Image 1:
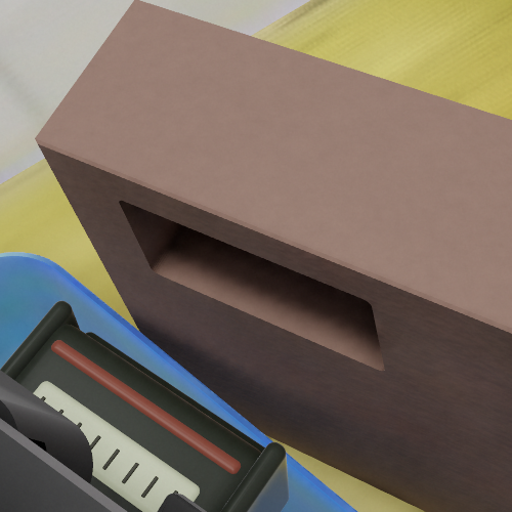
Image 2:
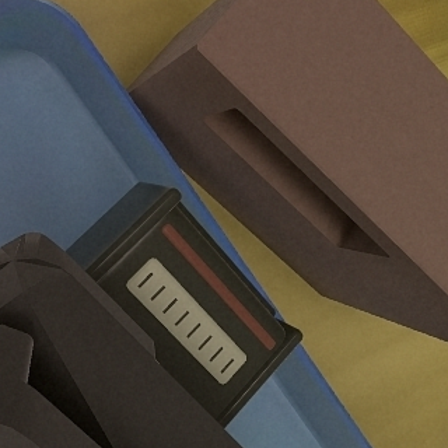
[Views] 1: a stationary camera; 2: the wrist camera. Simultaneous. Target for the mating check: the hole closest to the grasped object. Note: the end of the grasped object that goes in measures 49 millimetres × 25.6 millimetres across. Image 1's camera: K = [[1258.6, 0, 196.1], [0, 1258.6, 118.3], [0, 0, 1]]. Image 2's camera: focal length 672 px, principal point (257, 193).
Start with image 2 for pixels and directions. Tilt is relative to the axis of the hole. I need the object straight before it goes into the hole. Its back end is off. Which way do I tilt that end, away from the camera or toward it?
Away from the camera.
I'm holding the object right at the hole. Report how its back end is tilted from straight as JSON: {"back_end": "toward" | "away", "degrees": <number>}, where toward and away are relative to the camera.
{"back_end": "toward", "degrees": 4}
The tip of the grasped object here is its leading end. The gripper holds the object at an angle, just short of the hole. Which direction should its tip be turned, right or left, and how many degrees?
Left, 5 degrees
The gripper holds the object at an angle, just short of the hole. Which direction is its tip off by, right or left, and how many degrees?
Right, 5 degrees
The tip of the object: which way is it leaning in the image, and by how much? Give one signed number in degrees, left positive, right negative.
-5°
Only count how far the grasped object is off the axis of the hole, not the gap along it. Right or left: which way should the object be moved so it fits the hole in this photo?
right
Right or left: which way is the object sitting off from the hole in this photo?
left
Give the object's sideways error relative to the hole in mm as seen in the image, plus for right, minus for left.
-2.3 mm
